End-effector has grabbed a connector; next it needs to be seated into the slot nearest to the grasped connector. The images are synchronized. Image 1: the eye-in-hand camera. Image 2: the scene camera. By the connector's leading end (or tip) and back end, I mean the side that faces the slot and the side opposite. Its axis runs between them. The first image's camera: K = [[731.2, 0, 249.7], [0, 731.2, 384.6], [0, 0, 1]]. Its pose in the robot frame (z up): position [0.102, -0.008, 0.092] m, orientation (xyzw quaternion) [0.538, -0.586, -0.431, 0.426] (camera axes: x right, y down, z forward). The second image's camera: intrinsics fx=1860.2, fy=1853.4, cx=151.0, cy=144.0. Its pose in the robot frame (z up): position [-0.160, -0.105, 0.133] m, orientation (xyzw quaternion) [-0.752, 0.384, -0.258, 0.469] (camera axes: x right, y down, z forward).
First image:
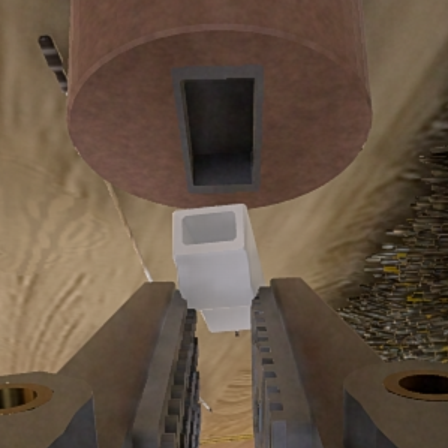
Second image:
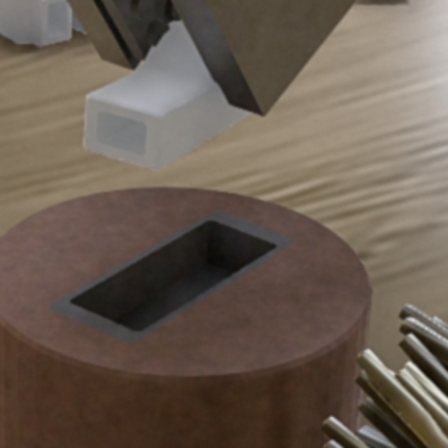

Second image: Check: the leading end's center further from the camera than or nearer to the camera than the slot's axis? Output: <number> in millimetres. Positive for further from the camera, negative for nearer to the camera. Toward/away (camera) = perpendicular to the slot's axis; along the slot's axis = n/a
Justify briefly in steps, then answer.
The second image: leading end at (180, 126), slot at (176, 272)
The first image: leading end at (225, 254), slot at (221, 138)
Let g be the gap along the axis, d the offset away from the second image's camera, and s the offset to the right in the second image
s ≈ -0.2 mm
In the second image it looks 16.8 mm out along the axis: 0.87 g + 0.49 d = 16.8
In the first image it looks 16.4 mm out along the axis: 0.83 g - 0.44 d - 0.34 s = 16.4
Solving: g = 19.5 mm, d = -0.3 mm
Answer: -0.3
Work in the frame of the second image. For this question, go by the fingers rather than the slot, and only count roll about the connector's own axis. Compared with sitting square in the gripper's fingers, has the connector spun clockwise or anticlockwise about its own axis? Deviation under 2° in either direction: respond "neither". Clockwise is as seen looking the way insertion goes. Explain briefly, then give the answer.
Across its leading end, its midline runs from (143, 115) to (218, 136)
Square in the fingers, that would run from (147, 113) to (214, 138)
So it's rolled about 8° anticlockwise
Answer: anticlockwise
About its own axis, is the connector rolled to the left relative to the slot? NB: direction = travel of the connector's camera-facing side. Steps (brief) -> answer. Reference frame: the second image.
Across its leading end, its midline runs from (143, 115) to (218, 136)
Matched to the slot, that would run from (146, 114) to (215, 138)
So it's rolled about 8° to the right
Answer: no
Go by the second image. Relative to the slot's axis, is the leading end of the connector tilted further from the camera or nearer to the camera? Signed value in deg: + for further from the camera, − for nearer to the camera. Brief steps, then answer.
If it were straight, the connector would be seen about 65° from end-on
It's seen about 68° from end-on
Its back end leans 68 - 65 = 3° further from the camera, so its leading end points nearer to the camera
Answer: -3
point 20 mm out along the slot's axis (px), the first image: (224, 256)
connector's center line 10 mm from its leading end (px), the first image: (226, 316)
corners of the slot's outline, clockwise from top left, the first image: (179, 79), (256, 77), (254, 184), (192, 185)
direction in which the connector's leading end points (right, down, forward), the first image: [-0.04, -0.95, 0.32]
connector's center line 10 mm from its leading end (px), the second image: (187, 44)
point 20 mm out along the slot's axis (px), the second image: (182, 120)
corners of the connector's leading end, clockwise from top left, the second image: (81, 150), (199, 84), (272, 103), (158, 173)
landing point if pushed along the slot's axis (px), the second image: (174, 274)
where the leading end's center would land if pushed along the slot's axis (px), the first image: (221, 139)
